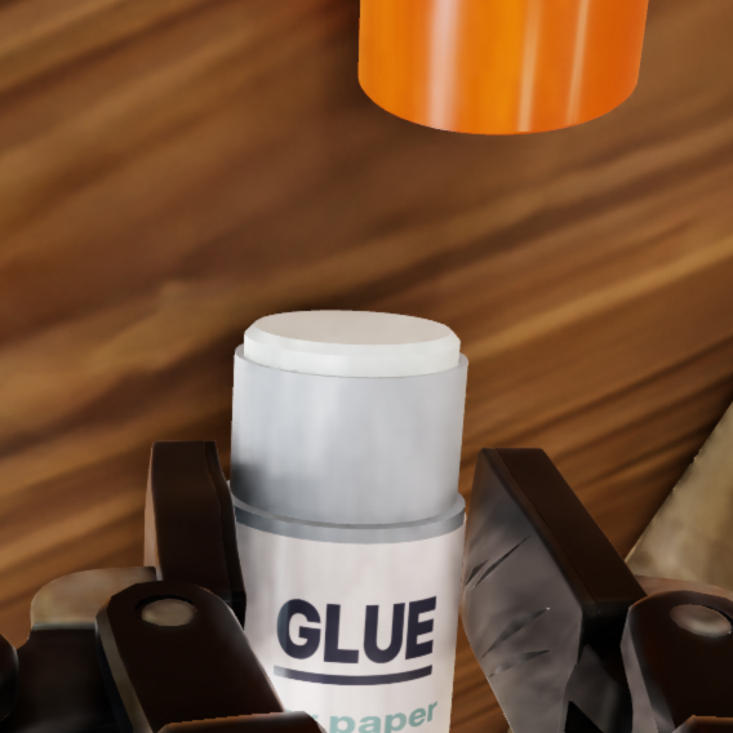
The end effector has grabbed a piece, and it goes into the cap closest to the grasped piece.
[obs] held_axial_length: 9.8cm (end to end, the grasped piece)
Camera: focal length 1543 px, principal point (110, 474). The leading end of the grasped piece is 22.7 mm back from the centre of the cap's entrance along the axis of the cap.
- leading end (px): (351, 324)
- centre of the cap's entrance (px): (496, 75)
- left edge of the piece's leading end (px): (244, 319)
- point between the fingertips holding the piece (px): (332, 522)
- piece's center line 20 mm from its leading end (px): (342, 506)
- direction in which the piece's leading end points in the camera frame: [0.01, -0.96, -0.27]
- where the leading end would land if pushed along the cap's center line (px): (355, 124)

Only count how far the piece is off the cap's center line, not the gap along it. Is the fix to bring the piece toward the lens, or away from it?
Away from the lens, 11.5 mm.

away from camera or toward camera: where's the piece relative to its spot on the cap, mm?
toward camera, 11.5 mm

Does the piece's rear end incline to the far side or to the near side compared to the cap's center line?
near side

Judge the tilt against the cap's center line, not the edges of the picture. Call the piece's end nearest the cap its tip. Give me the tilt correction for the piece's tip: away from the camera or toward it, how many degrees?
Toward the camera, 23°
